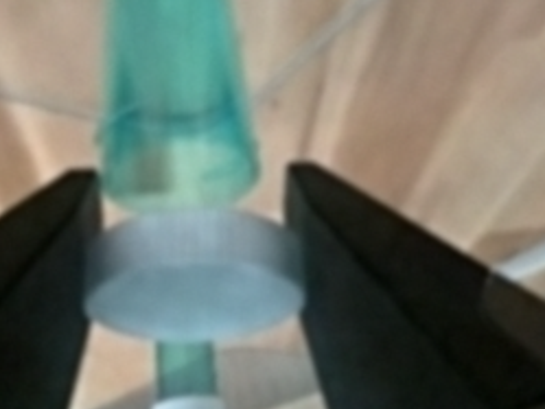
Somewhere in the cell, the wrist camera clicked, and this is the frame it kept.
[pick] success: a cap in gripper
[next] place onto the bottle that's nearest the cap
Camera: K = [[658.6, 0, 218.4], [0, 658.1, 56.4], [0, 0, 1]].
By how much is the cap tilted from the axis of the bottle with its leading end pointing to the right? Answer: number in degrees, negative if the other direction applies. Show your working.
Leading end at (194, 255)
10 mm back along its center line: (196, 338)
If it were straight, that would be at (201, 338)
The difference has a component of 5.0 px to the left
At about 8.72 px/mm, that's 5.0 / 8.72 = 0.6 mm
Its back end leans asin(0.6 / 10) = 3° that way, so its leading end points to the right
Answer: 3
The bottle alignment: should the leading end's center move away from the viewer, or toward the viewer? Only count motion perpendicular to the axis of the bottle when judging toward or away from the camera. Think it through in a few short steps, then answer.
Leading end at (194, 255), bottle at (181, 182)
Gap along the axis ≈ 12.9 mm
Pushed straight on, it lands at (187, 164)
Its miss has a component of 17.0 px toward the viewer
Scale that way ≈ 3.52 px/mm
Offset = 17.0 / 3.52 = 4.8 mm
Answer: Away
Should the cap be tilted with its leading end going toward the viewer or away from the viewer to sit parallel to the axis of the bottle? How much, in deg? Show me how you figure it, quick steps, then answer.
If it were straight, the cap would be seen about 68° from end-on
It's seen about 66° from end-on
Its back end leans 68 - 66 = 2° toward the viewer, so its leading end points away from the viewer
Answer: 2 degrees toward
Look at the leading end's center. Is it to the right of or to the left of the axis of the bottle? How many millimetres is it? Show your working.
Leading end at (194, 255), bottle at (181, 182)
Gap along the axis ≈ 12.9 mm
Pushed straight on, it lands at (187, 164)
Its miss has a component of 7.0 px to the right
Scale that way ≈ 7.18 px/mm
Offset = 7.0 / 7.18 = 1.0 mm
Answer: 1.0 mm right
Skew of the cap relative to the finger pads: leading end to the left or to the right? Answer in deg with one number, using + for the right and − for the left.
0
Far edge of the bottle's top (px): (184, 217)
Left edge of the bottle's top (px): (100, 189)
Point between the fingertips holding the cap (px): (193, 180)
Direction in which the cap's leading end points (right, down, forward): [-0.04, -0.76, 0.65]
